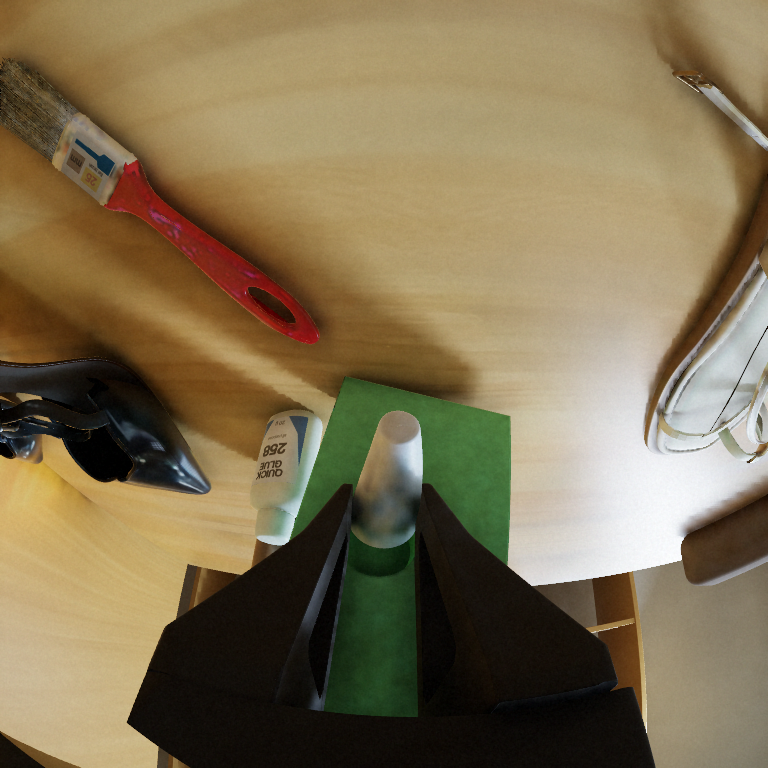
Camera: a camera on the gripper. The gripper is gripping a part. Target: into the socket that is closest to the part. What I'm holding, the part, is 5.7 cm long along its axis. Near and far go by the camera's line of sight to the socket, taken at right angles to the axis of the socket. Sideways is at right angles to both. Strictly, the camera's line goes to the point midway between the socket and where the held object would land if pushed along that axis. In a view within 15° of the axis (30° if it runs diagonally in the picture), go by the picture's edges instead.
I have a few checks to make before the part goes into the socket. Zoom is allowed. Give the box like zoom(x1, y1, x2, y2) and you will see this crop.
zoom(270, 410, 510, 650)
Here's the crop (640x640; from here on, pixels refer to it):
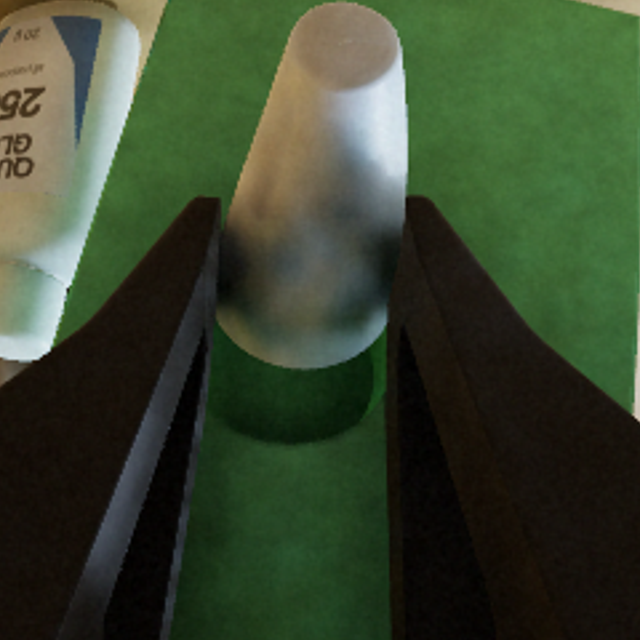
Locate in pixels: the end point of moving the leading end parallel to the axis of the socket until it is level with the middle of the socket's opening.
(291, 312)
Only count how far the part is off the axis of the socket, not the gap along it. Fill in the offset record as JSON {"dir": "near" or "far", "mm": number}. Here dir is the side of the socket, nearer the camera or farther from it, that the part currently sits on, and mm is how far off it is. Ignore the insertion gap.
{"dir": "far", "mm": 5}
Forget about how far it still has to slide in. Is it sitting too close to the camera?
No
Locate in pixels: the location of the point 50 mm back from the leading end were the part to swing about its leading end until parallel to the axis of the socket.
(381, 90)
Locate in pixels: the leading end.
(300, 289)
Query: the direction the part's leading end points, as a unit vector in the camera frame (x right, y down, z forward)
[-0.07, 0.65, 0.76]
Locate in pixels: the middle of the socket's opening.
(286, 344)
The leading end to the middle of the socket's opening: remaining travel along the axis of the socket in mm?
10 mm
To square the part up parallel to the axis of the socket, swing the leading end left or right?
Left
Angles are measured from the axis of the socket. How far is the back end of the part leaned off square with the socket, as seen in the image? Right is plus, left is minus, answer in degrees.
-4°
